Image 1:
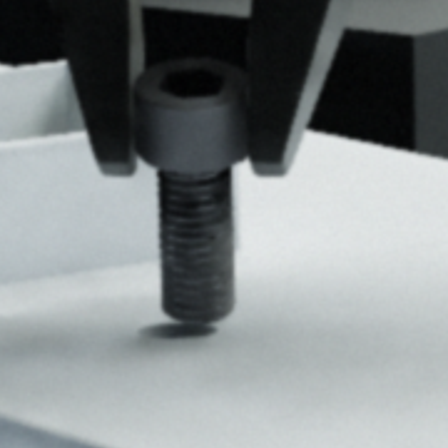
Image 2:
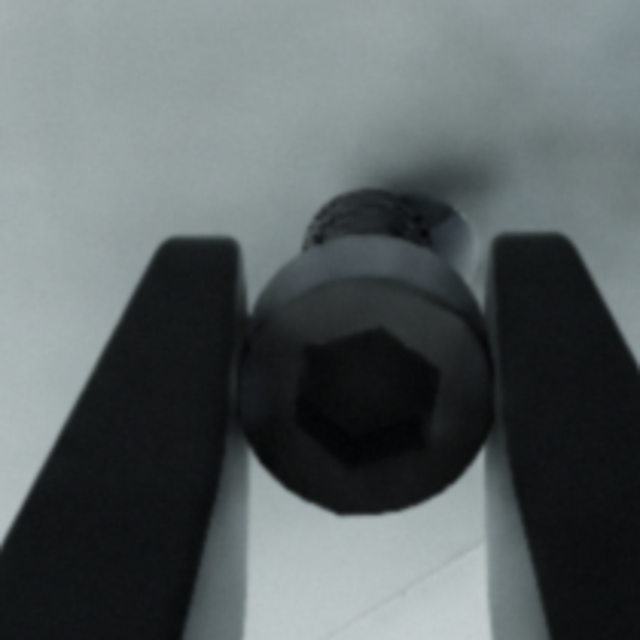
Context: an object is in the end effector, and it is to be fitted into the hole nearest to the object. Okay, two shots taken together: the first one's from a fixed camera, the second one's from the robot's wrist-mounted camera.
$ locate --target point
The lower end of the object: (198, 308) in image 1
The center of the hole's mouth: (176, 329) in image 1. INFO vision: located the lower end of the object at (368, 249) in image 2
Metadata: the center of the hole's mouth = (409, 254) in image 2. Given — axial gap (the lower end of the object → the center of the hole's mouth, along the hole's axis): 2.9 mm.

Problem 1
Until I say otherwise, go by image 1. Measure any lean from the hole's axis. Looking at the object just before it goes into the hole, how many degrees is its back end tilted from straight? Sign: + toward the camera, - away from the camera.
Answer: +18°
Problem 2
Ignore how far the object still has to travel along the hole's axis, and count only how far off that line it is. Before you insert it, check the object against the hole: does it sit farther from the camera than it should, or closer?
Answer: Closer
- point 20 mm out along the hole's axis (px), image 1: (172, 153)
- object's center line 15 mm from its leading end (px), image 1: (195, 188)
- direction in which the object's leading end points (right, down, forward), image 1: [0.03, 0.87, 0.49]
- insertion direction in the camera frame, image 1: [0.02, 0.98, 0.20]
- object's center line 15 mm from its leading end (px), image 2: (367, 320)
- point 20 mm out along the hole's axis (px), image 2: (420, 447)
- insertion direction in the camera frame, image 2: [-0.01, -0.54, 0.84]
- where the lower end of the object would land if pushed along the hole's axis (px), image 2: (367, 224)
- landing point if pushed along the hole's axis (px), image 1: (199, 334)
